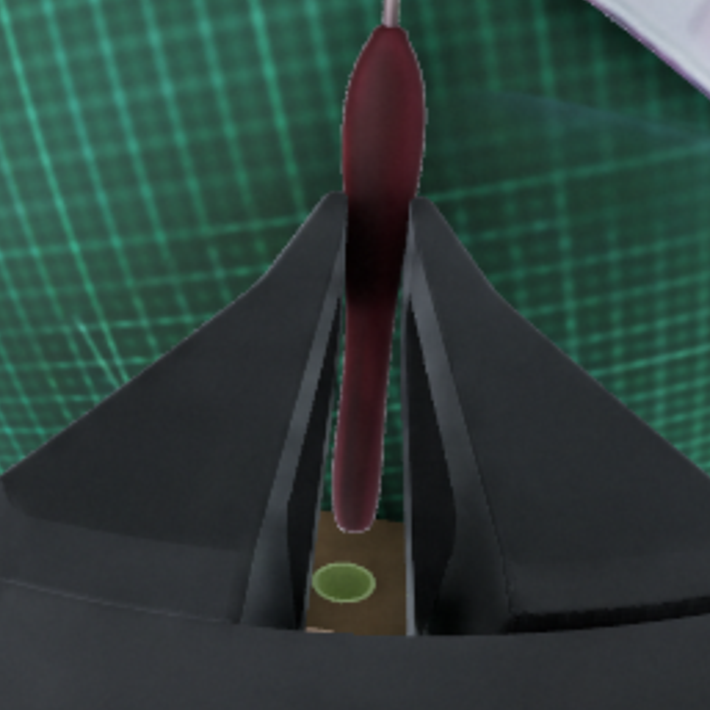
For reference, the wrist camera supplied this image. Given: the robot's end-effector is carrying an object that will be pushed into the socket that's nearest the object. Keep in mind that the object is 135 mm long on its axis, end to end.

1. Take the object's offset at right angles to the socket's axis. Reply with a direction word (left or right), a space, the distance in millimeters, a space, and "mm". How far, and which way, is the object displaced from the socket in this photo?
right 1.5 mm
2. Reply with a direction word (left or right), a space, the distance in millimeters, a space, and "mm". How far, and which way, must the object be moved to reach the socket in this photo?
left 1.5 mm
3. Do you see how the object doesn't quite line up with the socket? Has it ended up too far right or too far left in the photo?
It's ended up too far right.
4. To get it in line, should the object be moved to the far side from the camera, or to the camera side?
To the far side from the camera, 6.9 mm.
